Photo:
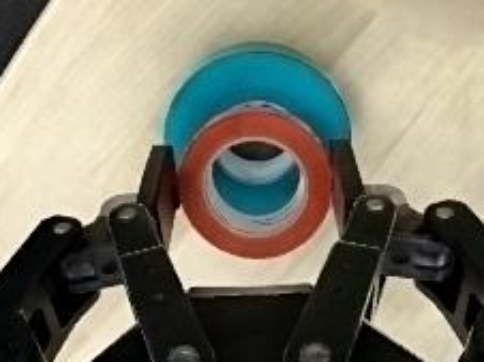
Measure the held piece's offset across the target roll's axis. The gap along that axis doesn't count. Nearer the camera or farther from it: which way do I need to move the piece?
Nearer the camera.
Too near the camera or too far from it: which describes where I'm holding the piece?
Too far from it.
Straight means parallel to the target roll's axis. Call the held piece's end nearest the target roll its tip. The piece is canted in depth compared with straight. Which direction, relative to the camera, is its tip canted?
Away from the camera
